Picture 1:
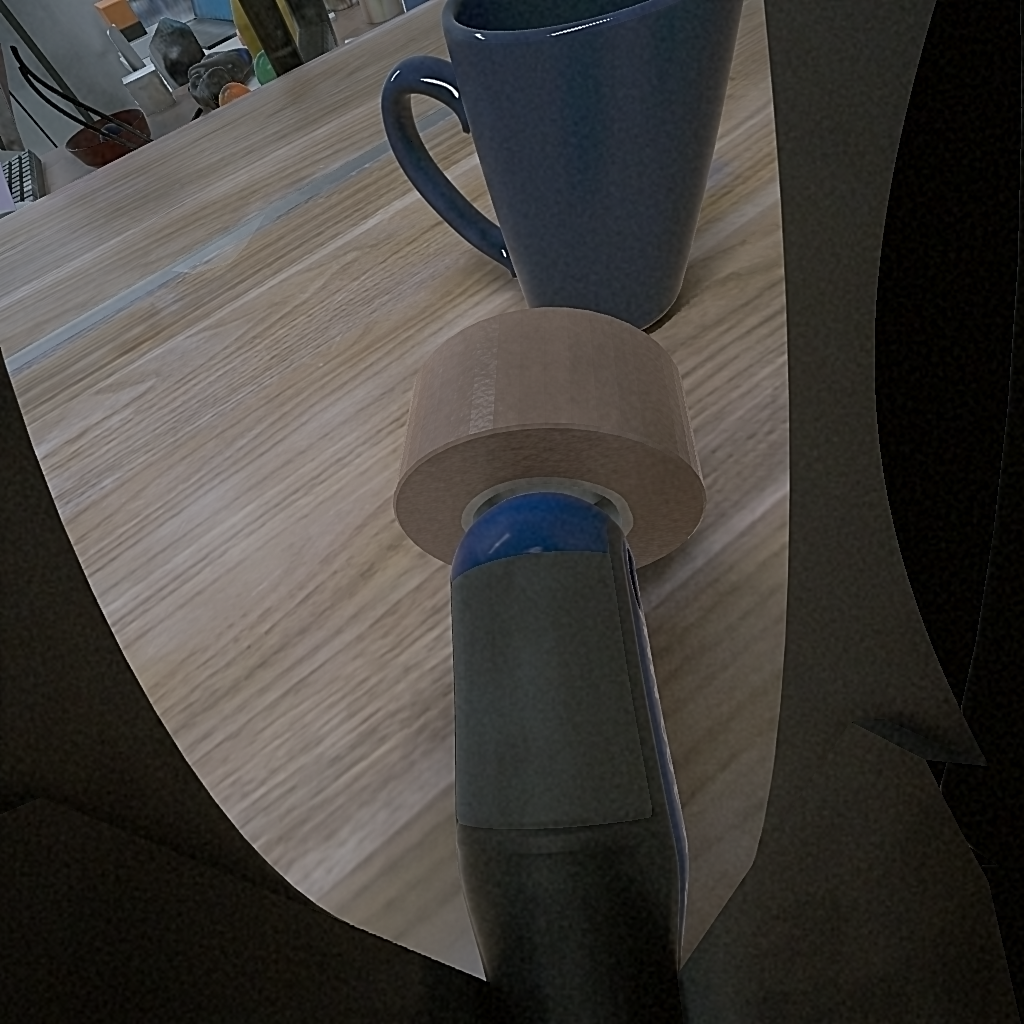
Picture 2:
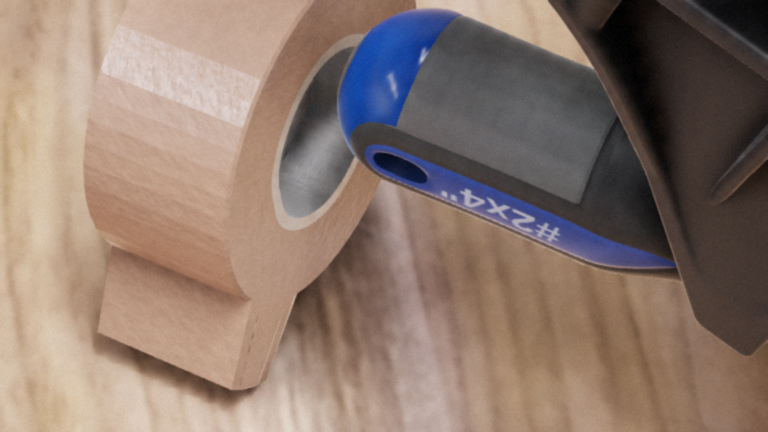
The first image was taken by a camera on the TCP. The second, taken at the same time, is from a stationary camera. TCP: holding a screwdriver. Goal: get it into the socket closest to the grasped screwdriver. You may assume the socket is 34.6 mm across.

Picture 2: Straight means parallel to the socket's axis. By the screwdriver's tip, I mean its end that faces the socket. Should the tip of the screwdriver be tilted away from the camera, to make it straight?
Yes

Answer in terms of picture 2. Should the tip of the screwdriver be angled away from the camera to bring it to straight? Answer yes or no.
yes

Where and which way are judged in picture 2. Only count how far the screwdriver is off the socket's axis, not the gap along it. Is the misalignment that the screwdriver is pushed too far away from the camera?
No

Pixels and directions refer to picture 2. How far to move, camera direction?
12 mm away from the camera.

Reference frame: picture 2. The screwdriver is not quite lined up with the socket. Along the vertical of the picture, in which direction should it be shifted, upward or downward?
Downward

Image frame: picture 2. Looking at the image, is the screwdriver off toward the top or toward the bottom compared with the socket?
It's off toward the top of the image.
